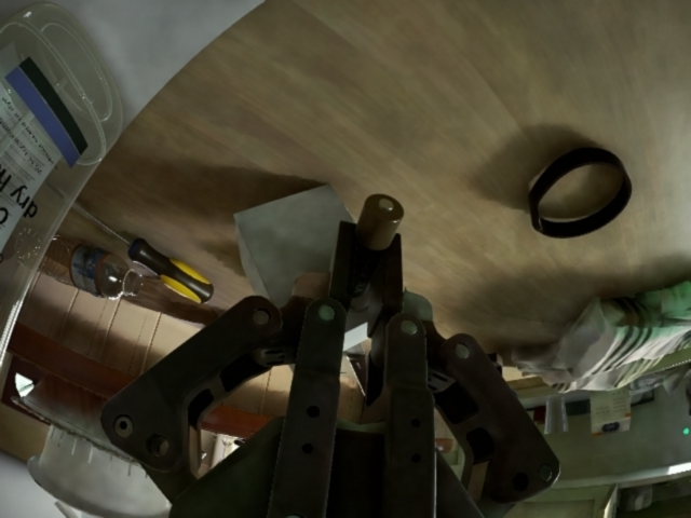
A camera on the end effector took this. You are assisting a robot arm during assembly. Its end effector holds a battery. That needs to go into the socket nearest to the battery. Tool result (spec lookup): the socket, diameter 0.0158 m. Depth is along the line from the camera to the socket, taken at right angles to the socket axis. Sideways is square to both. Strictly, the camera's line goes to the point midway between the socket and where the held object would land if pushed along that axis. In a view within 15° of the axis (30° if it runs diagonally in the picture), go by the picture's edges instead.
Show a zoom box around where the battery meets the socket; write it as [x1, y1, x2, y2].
[290, 210, 440, 360]
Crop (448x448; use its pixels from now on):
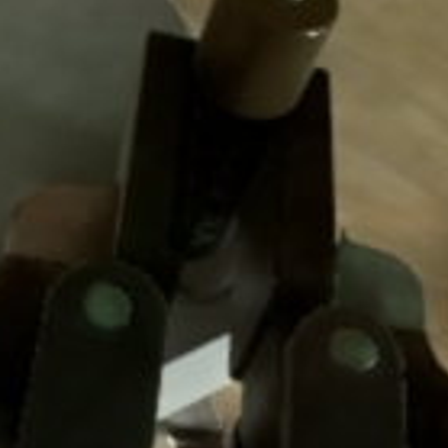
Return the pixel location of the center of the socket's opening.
[193, 247]
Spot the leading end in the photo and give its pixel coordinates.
[183, 225]
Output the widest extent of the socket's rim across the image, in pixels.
104 px
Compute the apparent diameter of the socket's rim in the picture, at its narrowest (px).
93 px
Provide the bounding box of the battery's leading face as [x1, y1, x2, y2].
[137, 187, 228, 265]
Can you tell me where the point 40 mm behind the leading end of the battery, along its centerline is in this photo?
[260, 42]
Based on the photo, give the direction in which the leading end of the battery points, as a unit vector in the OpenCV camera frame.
[-0.22, 0.61, 0.76]
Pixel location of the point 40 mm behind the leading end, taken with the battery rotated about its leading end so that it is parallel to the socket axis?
[254, 83]
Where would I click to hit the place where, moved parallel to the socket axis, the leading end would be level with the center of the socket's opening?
[181, 229]
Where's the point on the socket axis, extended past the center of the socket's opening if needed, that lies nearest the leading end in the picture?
[195, 243]
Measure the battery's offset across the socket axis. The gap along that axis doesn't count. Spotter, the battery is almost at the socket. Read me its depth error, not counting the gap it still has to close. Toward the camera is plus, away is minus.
-1.8 mm
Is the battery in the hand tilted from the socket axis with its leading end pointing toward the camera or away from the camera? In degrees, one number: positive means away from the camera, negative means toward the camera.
-9
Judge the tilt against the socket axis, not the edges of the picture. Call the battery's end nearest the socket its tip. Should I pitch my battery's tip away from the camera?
Yes.
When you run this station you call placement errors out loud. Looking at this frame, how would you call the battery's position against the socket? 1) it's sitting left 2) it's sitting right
1
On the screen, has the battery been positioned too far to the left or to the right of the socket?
It has been positioned too far to the left.
